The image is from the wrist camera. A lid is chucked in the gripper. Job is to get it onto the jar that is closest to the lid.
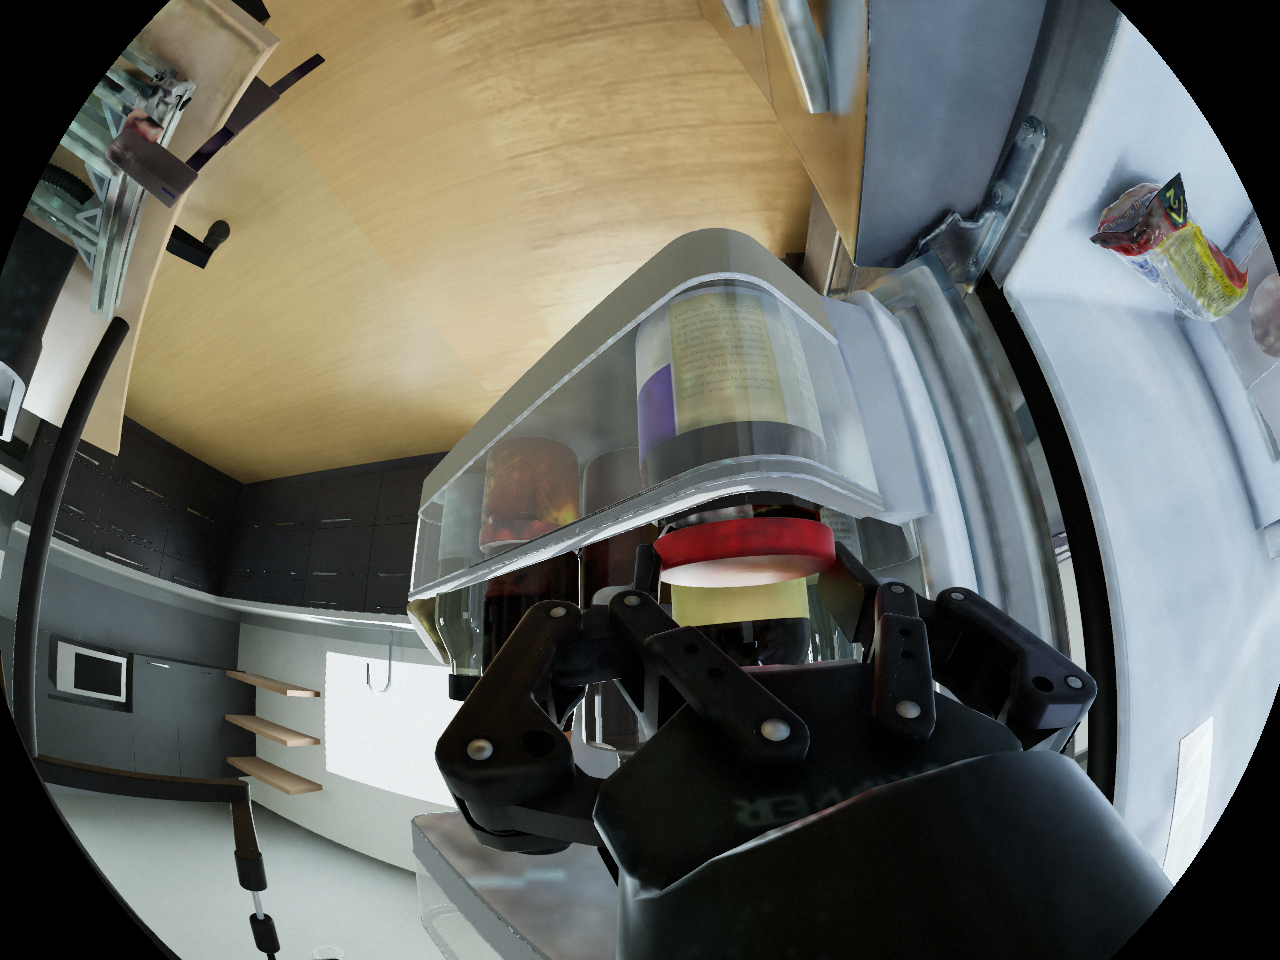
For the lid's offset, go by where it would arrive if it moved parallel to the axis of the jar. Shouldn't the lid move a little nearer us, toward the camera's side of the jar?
Yes
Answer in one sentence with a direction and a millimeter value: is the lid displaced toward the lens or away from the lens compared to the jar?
It is displaced 3.5 mm away from the lens.
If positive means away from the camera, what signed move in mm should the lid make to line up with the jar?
-3.5 mm
